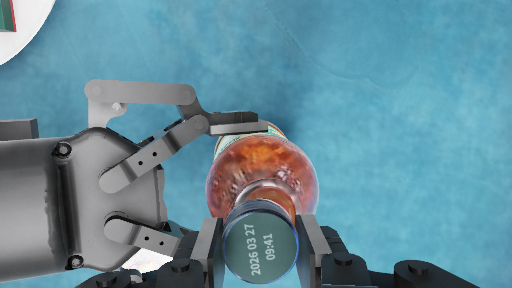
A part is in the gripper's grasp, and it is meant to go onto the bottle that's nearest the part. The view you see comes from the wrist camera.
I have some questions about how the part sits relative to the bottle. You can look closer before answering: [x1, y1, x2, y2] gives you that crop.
[200, 148, 340, 288]
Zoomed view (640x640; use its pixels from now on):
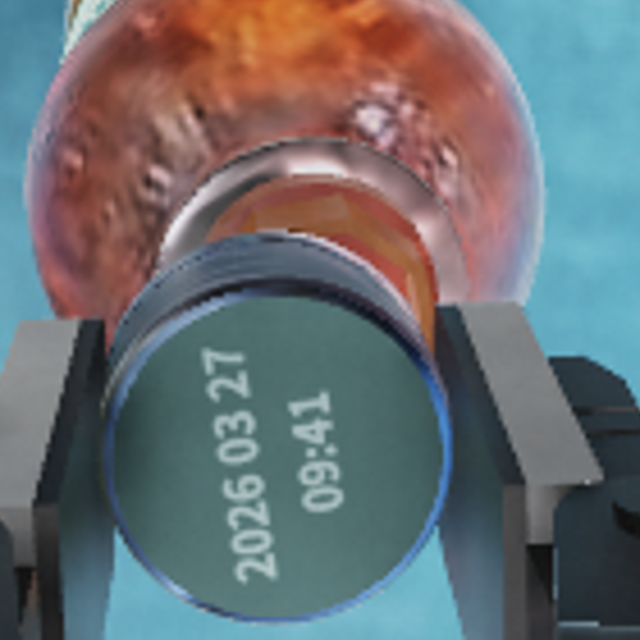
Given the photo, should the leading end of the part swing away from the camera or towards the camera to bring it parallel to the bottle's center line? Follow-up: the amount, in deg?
Towards, 1 degree
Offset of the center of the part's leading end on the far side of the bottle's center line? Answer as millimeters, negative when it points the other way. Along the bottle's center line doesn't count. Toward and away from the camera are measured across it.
-2.7
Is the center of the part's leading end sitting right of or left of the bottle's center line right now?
Left
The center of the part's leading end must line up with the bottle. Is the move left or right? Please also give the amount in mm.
Right, 6.1 mm
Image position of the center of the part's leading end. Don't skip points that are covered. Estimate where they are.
(268, 393)
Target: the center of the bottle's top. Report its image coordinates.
(325, 333)
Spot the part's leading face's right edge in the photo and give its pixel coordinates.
(430, 359)
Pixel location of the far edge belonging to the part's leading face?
(300, 549)
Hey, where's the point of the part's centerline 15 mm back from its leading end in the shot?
(277, 455)
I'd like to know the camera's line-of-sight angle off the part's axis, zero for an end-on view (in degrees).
19 degrees
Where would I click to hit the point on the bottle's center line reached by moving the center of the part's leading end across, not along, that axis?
(344, 408)
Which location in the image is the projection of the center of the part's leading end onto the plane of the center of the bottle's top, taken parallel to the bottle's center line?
(258, 319)
